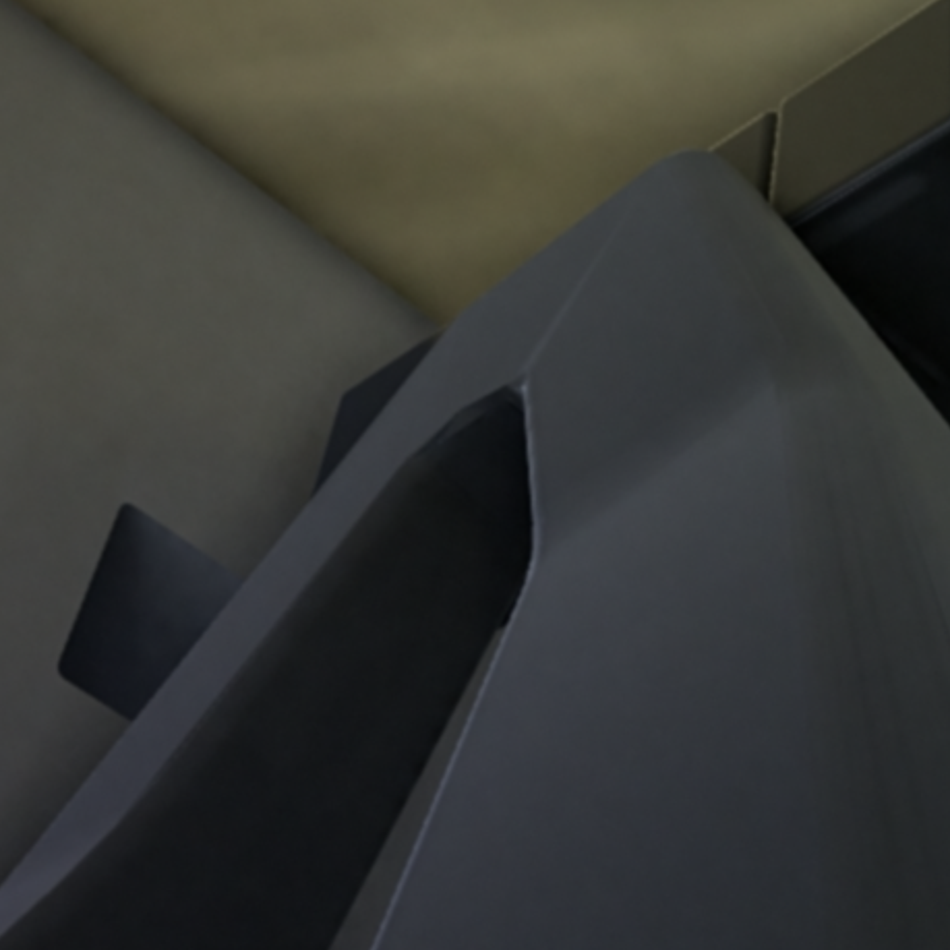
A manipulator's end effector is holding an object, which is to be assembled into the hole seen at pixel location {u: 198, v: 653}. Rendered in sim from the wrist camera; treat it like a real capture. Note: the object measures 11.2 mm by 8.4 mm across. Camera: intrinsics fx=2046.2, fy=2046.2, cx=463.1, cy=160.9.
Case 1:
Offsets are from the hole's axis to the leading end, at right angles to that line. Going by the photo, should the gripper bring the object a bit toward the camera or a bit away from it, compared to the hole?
A bit toward the camera, 12 mm.
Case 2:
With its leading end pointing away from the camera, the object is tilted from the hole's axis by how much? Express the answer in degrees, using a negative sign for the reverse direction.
0
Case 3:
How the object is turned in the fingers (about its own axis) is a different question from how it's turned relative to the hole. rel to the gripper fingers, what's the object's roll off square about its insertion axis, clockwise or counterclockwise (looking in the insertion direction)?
counterclockwise
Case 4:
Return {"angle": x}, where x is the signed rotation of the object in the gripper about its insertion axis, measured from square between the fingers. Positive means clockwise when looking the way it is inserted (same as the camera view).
{"angle": -5}
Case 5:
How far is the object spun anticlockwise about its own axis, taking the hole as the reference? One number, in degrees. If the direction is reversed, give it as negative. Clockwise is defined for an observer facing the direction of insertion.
0
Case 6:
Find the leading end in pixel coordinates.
(406, 518)
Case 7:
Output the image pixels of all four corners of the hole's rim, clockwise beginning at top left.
(123, 498), (327, 636), (276, 813), (53, 672)
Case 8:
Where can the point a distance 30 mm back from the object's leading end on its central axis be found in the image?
(881, 236)
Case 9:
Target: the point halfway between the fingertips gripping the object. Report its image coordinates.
(707, 349)
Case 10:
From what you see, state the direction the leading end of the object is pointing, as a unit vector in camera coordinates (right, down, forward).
[-0.65, 0.48, 0.59]
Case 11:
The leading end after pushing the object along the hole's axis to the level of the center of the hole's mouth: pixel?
(354, 548)
